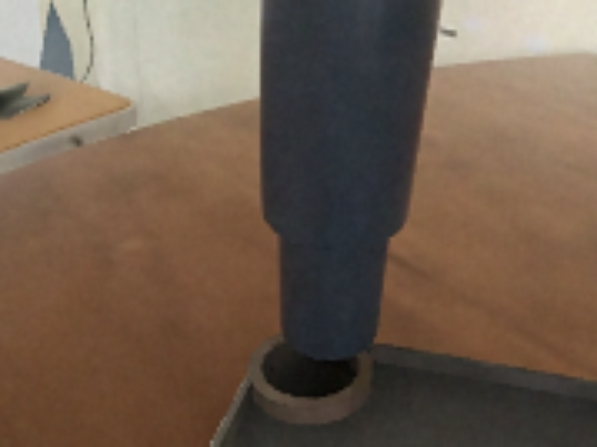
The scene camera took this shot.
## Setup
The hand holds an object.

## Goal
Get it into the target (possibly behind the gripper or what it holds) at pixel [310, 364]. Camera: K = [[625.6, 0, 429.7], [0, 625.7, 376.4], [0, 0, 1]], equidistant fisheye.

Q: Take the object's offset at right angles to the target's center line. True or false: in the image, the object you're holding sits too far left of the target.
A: False
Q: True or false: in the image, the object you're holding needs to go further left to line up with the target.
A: True
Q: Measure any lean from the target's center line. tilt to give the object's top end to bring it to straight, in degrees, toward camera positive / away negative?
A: -8°
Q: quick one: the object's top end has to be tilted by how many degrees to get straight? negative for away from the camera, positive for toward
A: -8°
